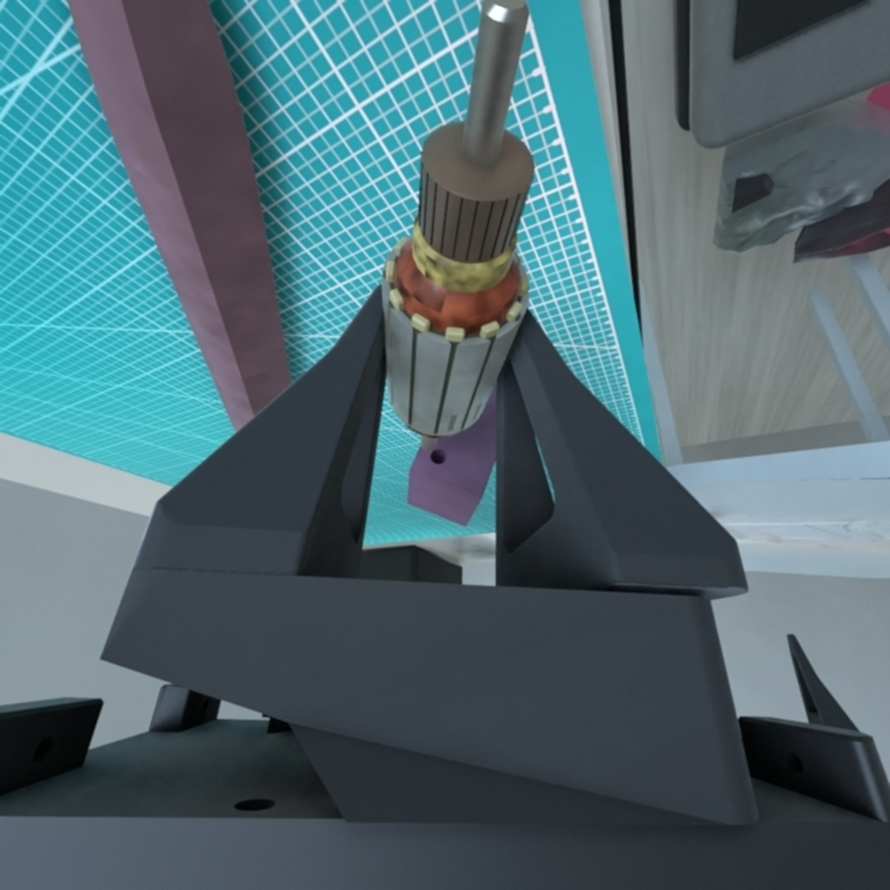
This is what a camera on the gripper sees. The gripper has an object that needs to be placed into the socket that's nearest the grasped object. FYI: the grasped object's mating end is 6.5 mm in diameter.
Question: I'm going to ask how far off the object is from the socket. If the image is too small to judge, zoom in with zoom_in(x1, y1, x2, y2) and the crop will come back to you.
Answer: zoom_in(380, 390, 480, 490)
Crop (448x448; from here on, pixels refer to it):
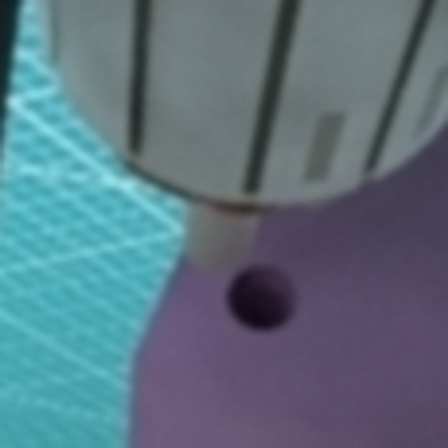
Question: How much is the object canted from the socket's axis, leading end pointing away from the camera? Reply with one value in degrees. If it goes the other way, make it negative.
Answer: 4
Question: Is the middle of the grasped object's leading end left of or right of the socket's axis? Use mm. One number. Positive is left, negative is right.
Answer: 5
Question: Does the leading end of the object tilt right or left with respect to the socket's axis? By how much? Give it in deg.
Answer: Left, 1 degree
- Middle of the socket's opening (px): (262, 298)
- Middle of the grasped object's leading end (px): (215, 243)
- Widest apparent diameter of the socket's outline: 73 px
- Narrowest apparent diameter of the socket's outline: 66 px
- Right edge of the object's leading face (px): (250, 249)
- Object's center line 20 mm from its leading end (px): (230, 159)
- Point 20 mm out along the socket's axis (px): (279, 211)
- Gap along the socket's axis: 12 mm
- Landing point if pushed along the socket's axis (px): (208, 293)
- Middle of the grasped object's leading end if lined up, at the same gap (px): (272, 248)
